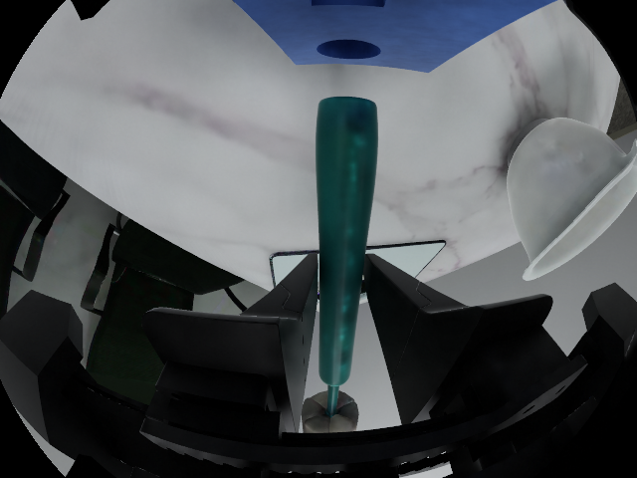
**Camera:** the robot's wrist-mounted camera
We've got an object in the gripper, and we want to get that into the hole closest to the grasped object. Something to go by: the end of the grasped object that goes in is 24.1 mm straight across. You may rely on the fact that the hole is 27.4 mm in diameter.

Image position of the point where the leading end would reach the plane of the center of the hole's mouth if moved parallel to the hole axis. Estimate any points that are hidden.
(348, 40)
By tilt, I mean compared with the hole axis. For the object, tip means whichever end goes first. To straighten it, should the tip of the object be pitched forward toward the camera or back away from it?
The tip should be pitched forward toward the camera.
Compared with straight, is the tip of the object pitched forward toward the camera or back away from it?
The tip is pitched back away from the camera.
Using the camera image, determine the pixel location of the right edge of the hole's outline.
(381, 52)
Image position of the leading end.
(347, 100)
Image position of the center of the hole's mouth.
(348, 50)
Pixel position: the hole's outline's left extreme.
(316, 50)
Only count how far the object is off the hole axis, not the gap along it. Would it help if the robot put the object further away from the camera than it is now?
Yes
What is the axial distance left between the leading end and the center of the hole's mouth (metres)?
0.0255
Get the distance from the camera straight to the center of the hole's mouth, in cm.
11.4 cm
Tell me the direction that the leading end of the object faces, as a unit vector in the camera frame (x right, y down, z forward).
[0.00, -0.93, -0.37]
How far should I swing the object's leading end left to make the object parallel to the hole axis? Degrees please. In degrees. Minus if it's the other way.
-1
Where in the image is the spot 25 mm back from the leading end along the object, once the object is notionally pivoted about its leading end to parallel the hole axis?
(345, 163)
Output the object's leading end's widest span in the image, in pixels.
57
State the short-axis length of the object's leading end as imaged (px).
11
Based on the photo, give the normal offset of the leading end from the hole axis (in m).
0.0122
